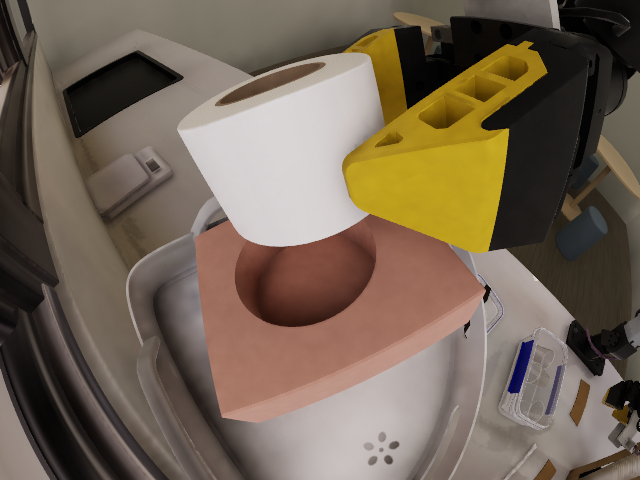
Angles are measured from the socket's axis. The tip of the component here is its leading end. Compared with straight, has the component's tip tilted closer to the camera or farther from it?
Closer to the camera.
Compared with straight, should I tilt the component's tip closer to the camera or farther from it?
Farther from the camera.
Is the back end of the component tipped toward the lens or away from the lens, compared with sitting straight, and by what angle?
Away from the lens, 7.1°
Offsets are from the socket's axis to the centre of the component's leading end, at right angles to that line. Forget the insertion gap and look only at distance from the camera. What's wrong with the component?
Too far from the camera.
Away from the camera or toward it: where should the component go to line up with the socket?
Toward it
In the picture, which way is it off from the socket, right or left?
right
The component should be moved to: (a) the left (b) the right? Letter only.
a
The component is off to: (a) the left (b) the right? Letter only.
b
